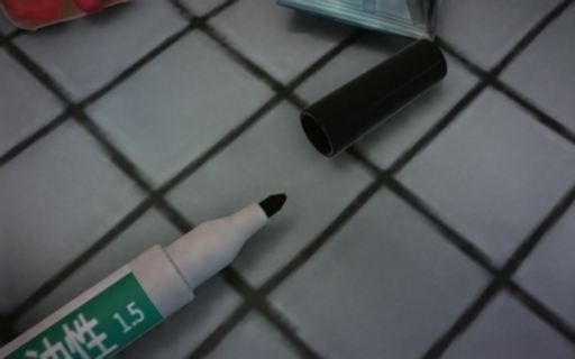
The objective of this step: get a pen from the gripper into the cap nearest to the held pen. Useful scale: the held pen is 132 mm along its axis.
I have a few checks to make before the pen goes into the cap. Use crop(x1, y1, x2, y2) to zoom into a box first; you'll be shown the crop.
crop(190, 60, 450, 320)
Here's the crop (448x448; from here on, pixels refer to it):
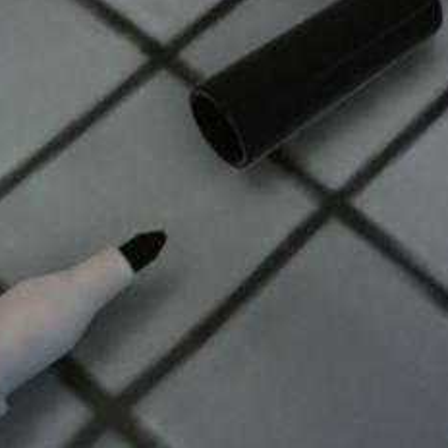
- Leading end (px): [164, 234]
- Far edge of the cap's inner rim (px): [206, 137]
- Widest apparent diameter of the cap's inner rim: 78 px
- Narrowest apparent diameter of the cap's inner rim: 28 px
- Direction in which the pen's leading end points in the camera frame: [0.80, -0.54, 0.25]
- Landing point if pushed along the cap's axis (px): [259, 169]
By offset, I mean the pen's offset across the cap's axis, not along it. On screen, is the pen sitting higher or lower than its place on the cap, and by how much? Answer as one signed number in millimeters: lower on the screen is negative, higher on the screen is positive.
-8.6 mm
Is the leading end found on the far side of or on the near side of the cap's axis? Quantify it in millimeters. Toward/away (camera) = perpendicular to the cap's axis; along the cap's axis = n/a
Near side, 5.5 mm
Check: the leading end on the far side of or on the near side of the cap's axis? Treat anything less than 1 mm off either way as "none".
Near side
